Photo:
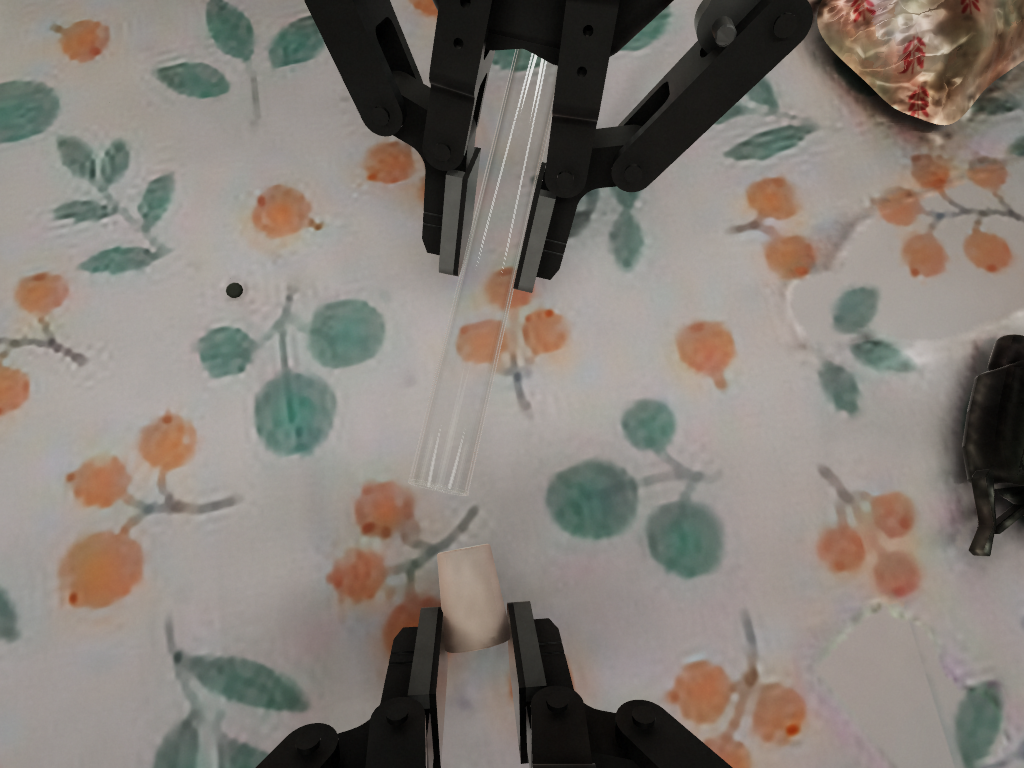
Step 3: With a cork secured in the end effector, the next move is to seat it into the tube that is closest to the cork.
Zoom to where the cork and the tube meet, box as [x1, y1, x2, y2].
[380, 400, 650, 670]
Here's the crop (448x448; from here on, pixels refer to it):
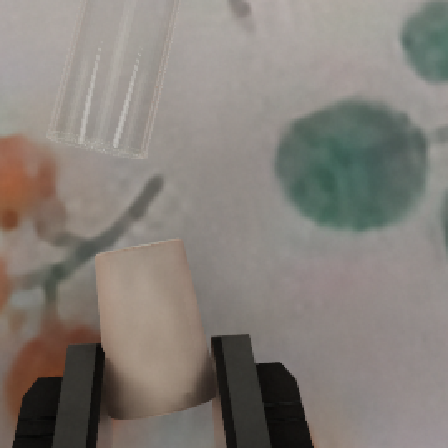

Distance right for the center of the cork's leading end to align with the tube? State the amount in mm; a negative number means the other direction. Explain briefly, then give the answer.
Leading end at (138, 246), tube at (96, 148)
Gap along the axis ≈ 15.7 mm
Pushed straight in, it lands at (157, 158)
Its miss has a component of 62.1 px right
Scale that way ≈ 5.35 px/mm
Offset = 62.1 / 5.35 = 11.6 mm
So: -11.6

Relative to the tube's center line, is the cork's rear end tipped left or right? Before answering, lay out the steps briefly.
Leading end at (138, 246)
20 mm back along its center line: (156, 363)
If it were straight, that would be at (113, 362)
The difference has a component of 42.9 px right
At about 5.74 px/mm, that's 42.9 / 5.74 = 7.5 mm
Its rear end leans asin(7.5 / 20) = 22° that way, so its leading end points left
So: Right
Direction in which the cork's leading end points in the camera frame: [-0.18, -0.96, 0.23]
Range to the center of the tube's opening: 19.6 cm
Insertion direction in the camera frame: [0.20, -0.95, 0.25]
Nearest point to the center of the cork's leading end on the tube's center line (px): (76, 231)
